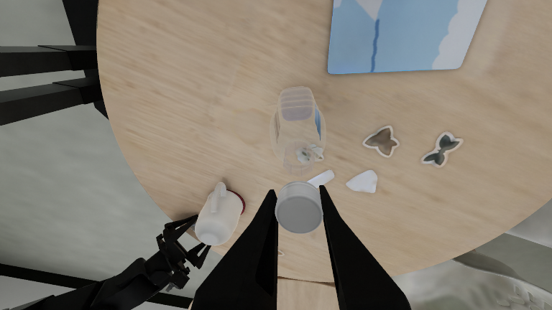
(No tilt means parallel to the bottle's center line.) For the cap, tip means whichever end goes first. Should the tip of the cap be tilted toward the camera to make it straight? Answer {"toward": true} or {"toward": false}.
{"toward": true}

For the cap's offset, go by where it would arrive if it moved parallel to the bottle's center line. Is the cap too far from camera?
Yes

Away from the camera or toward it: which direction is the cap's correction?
Toward the camera.
